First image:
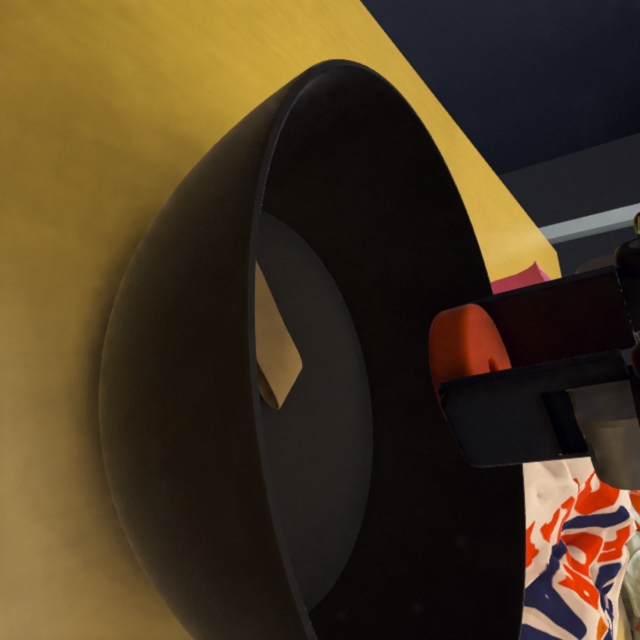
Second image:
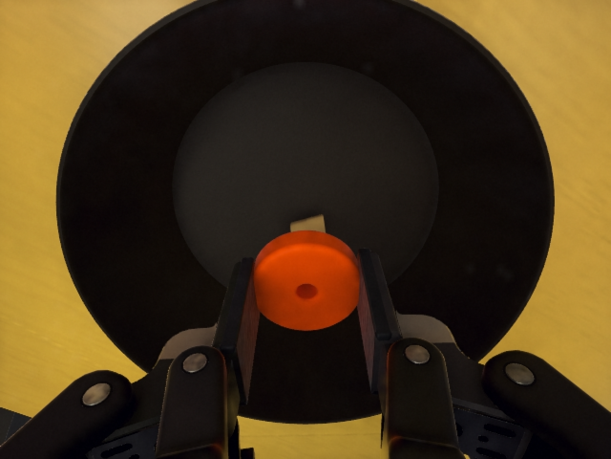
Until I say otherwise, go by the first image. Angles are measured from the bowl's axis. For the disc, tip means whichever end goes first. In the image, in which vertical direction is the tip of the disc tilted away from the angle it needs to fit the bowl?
Down
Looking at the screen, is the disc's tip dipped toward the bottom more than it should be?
Yes
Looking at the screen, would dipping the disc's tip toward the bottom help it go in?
No
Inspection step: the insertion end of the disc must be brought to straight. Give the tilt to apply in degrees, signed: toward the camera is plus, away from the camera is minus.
3°
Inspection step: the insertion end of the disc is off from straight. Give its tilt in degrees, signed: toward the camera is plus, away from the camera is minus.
-3°
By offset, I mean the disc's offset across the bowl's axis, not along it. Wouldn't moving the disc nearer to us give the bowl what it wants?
No
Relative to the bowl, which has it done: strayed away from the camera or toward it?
toward
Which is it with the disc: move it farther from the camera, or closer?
Move it farther from the camera, 0.7 mm.
